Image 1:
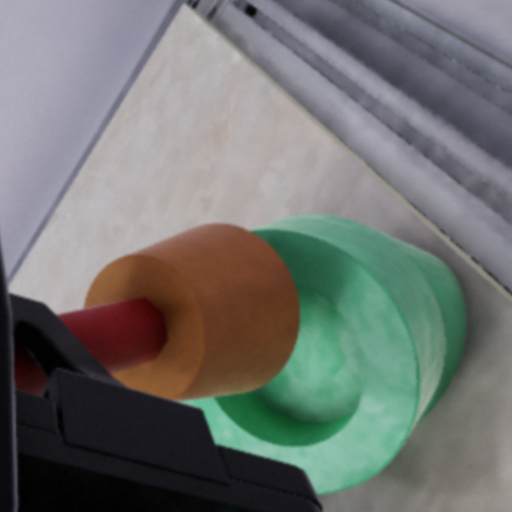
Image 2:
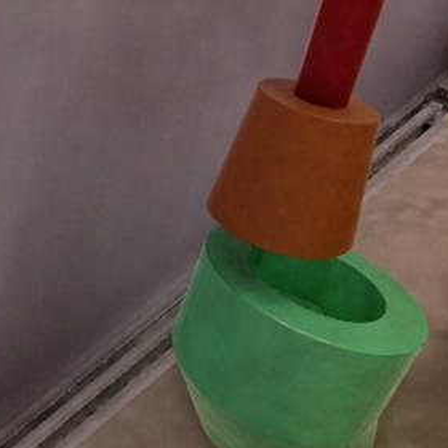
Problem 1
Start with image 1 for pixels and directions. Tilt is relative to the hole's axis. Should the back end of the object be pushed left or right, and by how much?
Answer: Right, 5°
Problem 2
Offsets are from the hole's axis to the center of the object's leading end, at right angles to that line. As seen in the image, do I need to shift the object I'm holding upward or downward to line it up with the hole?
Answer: downward
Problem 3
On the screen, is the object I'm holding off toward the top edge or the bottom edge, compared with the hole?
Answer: top
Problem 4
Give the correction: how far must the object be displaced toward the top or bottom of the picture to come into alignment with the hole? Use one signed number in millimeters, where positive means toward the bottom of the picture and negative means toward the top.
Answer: +26.1 mm
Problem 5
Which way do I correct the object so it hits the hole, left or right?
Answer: right
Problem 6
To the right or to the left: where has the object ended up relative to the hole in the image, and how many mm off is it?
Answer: To the left, 14.1 mm
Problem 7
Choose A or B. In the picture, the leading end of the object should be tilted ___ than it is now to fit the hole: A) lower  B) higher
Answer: B
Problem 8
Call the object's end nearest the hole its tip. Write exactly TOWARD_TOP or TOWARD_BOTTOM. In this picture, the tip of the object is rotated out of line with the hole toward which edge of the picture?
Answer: TOWARD_BOTTOM
